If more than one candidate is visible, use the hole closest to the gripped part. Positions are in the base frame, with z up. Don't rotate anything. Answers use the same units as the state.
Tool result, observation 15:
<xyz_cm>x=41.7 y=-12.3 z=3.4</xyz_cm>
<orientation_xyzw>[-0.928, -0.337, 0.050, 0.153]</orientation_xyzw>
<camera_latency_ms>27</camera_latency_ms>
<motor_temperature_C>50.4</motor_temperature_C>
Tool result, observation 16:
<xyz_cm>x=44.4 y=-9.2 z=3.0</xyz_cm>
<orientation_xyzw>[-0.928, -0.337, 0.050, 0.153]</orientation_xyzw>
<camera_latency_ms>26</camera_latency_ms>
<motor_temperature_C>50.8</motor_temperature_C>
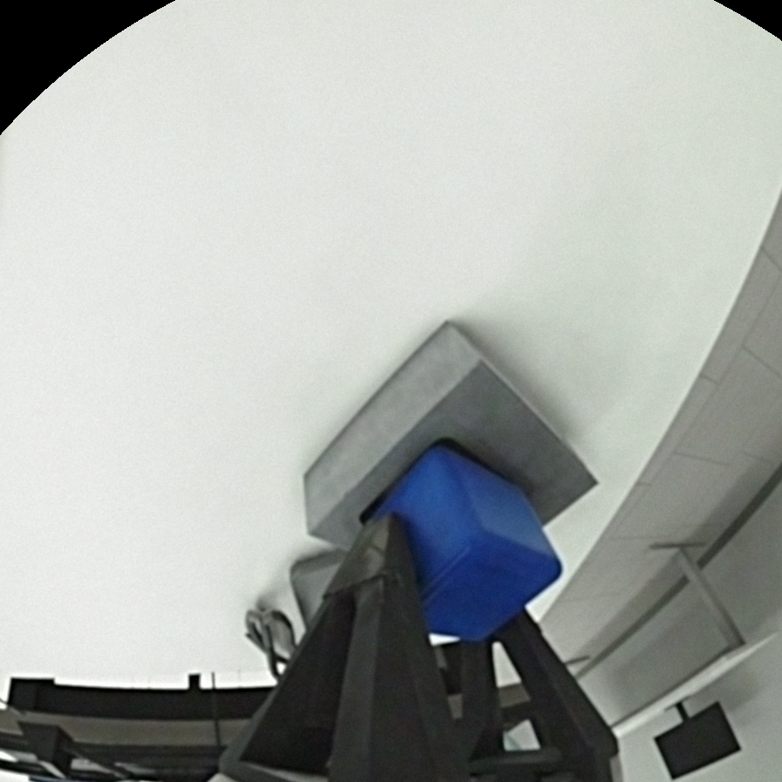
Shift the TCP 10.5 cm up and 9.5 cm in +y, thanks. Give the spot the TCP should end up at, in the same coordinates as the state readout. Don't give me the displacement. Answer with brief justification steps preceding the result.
Now at x=44.4 y=-9.2 z=3.0
Move by x=0.0 y=9.5 z=10.5
x: 44.4 + 0.0 = 44.4
y: -9.2 + 9.5 = 0.3
z: 3.0 + 10.5 = 13.5
Answer: x=44.4 y=0.3 z=13.5
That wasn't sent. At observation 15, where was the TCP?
x=41.7 y=-12.3 z=3.4
